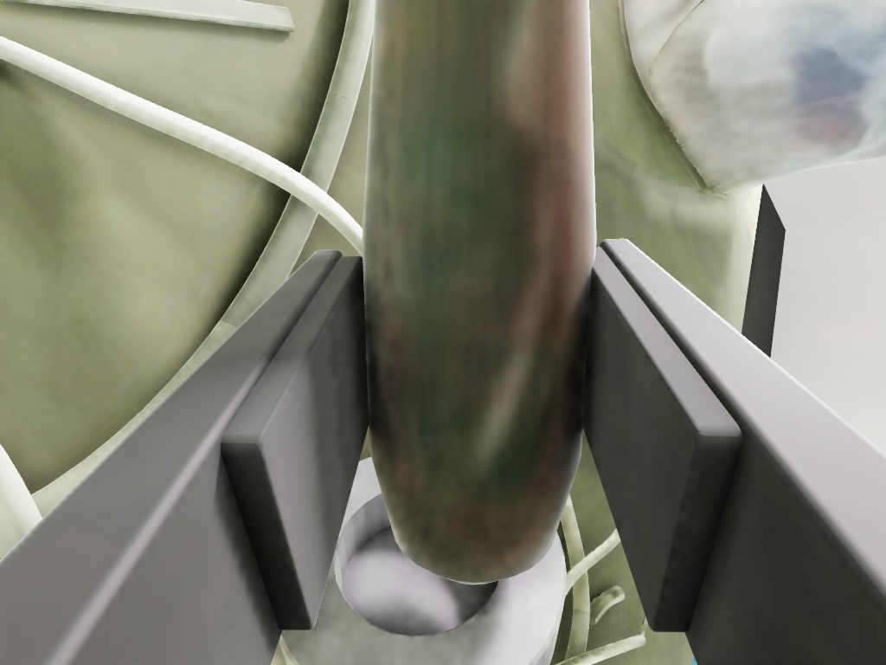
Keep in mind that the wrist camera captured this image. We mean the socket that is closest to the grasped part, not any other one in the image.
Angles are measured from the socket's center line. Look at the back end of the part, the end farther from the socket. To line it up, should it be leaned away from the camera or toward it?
Toward it

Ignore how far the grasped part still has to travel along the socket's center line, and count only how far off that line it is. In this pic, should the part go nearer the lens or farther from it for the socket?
Farther

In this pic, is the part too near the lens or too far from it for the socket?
Too near

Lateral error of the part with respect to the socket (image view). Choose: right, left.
Right

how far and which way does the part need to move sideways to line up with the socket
9.0 mm left
